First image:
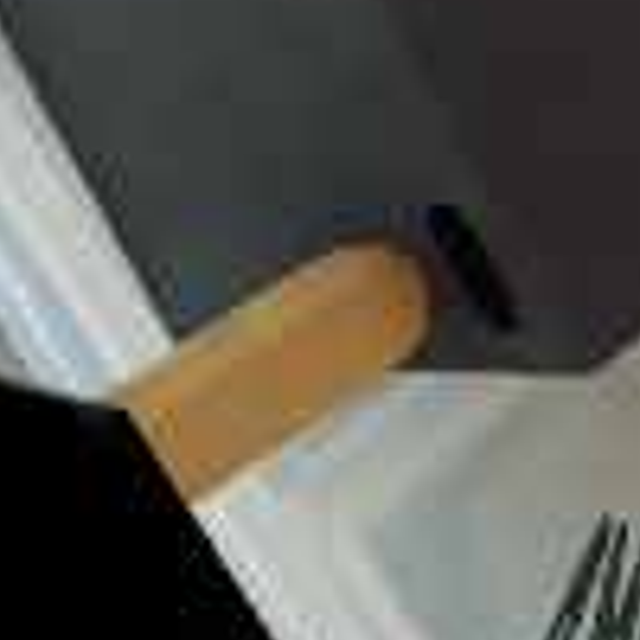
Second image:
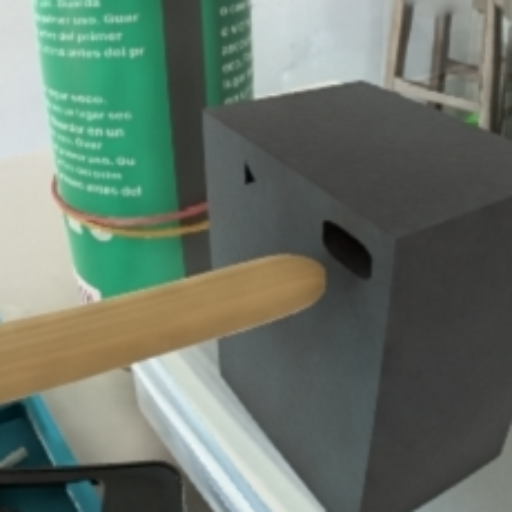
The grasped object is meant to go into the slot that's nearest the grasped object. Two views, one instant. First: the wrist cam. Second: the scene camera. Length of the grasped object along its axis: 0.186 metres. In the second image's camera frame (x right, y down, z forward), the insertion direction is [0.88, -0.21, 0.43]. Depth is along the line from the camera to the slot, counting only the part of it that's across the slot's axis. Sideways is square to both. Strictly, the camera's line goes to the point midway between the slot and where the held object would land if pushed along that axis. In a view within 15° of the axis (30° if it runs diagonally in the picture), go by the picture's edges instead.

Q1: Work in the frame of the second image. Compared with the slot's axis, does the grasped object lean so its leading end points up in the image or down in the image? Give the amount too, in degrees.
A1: down, 1.3°

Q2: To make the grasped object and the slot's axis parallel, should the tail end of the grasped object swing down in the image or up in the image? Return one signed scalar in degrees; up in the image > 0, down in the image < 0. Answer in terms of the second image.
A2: -1.3

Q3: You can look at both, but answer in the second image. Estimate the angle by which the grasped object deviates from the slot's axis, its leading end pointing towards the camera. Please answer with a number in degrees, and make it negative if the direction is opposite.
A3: 0.9

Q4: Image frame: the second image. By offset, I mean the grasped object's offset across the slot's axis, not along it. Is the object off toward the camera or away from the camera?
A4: away from the camera

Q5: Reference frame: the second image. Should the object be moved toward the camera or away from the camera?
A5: toward the camera
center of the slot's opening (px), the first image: (473, 268)
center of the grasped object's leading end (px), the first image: (413, 275)
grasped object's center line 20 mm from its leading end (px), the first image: (217, 404)
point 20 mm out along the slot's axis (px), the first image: (280, 404)
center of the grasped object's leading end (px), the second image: (320, 271)
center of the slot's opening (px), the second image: (345, 249)
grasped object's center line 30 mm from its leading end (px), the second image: (101, 334)
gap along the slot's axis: 3.1 mm
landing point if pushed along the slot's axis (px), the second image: (339, 264)
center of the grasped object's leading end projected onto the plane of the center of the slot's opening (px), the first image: (442, 255)

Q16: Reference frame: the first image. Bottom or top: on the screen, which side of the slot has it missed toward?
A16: top

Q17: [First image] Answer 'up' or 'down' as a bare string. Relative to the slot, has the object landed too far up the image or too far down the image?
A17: up
